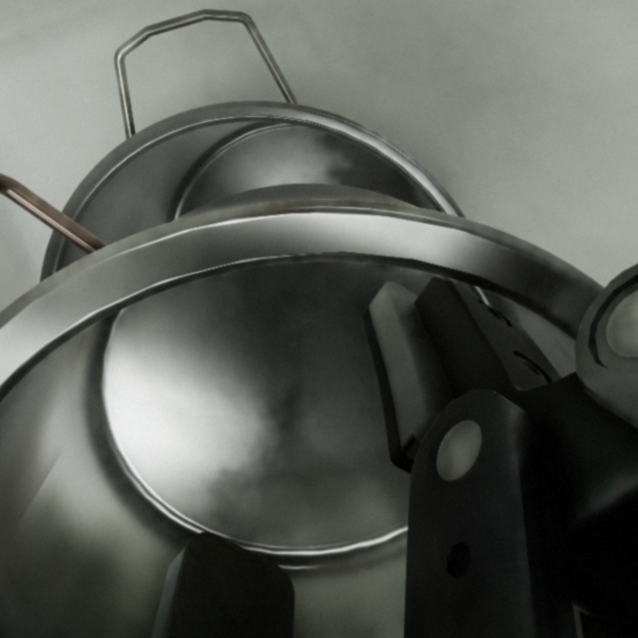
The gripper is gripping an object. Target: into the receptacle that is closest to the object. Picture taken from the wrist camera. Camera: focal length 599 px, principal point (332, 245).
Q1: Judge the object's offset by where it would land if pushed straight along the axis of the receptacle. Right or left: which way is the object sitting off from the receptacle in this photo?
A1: right

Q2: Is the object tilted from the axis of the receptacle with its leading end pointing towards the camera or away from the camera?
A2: towards

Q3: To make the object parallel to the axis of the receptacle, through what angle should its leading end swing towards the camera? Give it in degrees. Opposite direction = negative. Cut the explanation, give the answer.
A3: -3

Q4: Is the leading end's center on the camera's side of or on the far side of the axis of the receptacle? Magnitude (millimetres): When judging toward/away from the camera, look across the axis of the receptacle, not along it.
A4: far side, 3 mm

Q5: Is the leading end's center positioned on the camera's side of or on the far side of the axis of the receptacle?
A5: far side

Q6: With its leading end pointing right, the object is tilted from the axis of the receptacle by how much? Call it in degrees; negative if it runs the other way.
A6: -10

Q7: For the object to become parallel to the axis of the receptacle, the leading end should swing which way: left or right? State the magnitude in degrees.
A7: right, 10°

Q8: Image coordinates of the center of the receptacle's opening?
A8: (262, 339)

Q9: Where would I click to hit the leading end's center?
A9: (307, 393)

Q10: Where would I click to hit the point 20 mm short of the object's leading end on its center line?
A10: (311, 463)

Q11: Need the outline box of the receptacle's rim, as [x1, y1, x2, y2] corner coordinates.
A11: [54, 120, 481, 525]

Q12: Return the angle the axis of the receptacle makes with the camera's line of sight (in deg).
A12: 25°

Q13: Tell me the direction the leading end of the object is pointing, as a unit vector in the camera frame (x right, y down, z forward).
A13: [-0.07, -0.33, 0.94]

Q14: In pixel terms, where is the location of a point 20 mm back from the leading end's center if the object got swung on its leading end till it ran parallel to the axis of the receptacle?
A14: (292, 452)

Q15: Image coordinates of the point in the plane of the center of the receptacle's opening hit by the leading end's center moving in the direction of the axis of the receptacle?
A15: (312, 373)
